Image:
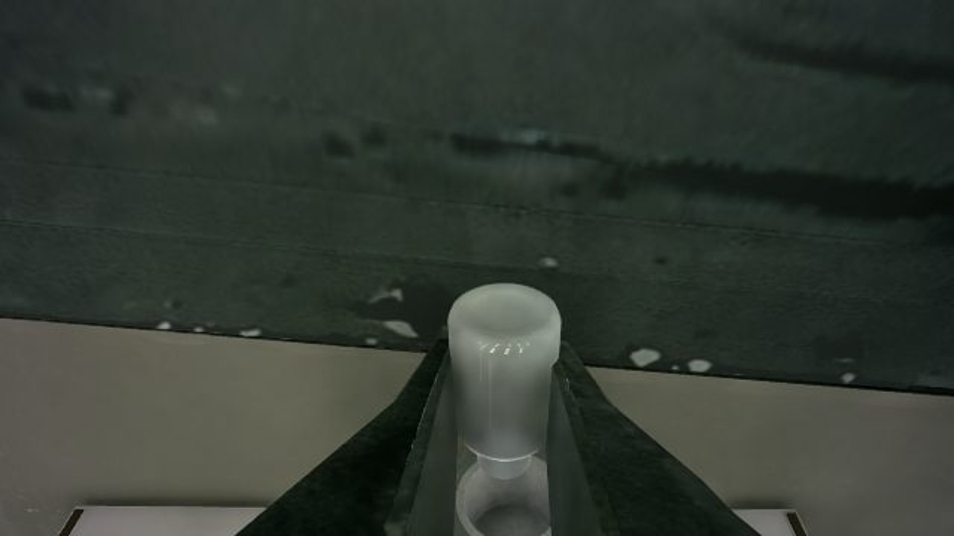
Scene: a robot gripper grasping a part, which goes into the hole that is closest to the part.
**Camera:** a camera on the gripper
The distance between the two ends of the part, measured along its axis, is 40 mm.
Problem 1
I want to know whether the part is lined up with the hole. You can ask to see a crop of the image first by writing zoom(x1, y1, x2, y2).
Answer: zoom(320, 216, 640, 536)
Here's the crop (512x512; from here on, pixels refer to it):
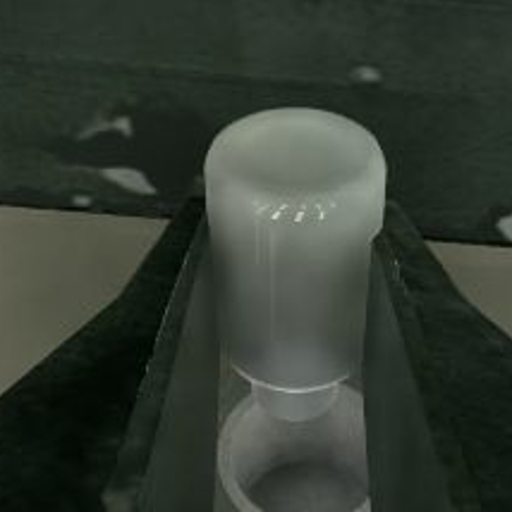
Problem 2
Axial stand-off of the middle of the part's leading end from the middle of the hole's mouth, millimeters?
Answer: 26.1 mm
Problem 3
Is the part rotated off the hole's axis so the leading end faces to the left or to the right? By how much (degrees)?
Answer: Left, 1°
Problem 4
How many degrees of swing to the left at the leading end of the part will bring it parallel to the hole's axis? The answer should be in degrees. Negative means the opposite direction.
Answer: -1
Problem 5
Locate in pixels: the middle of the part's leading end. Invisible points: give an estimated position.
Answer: [294, 384]
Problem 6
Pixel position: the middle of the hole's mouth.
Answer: [306, 451]
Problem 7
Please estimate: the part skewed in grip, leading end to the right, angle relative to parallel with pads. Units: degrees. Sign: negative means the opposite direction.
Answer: 0
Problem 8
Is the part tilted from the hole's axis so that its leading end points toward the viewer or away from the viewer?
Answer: Toward
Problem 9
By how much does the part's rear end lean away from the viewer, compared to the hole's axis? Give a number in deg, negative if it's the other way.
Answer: +6
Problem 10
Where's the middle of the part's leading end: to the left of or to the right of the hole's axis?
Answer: Left
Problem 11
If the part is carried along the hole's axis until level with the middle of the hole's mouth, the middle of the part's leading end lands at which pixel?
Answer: [296, 481]
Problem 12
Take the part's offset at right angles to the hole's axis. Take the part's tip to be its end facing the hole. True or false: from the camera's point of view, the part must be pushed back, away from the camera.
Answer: True
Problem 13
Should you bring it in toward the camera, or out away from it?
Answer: Out away from it
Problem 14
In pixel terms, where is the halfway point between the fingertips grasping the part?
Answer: [292, 300]
